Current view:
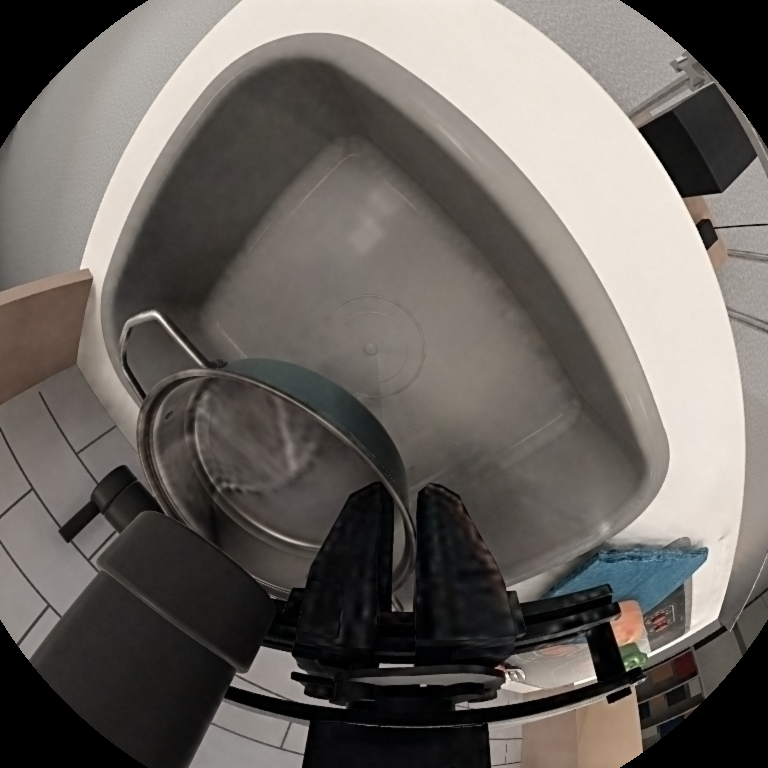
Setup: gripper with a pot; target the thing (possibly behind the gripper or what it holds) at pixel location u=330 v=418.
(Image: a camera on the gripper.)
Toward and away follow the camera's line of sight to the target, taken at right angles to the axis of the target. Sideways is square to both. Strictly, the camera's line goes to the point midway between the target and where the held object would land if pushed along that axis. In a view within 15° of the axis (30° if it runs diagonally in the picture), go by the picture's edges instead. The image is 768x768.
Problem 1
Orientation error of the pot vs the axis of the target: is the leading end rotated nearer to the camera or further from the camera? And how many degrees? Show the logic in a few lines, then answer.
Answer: If it were straight, the pot would be seen about 48° from end-on
It's seen about 47° from end-on
Its back end leans 48 - 47 = 1° nearer to the camera, so its leading end points further from the camera
=> 1 deg further

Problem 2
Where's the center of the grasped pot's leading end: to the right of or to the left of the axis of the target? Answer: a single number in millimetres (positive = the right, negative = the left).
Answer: -1.4

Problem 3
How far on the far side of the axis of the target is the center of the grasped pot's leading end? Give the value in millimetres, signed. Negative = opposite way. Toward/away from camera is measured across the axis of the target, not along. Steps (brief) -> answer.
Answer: Leading end at (288, 469), target at (330, 418)
Gap along the axis ≈ 4.6 mm
Pushed straight in, it lands at (294, 462)
Its miss has a component of 57.3 px further from the camera
Scale that way ≈ 2.09 px/mm
Offset = 57.3 / 2.09 = 27.4 mm
=> 27.4
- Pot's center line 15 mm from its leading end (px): (270, 496)
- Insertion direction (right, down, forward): [0.19, -0.39, 0.90]
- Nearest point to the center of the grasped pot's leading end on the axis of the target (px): (325, 425)
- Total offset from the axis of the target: 27.4 mm
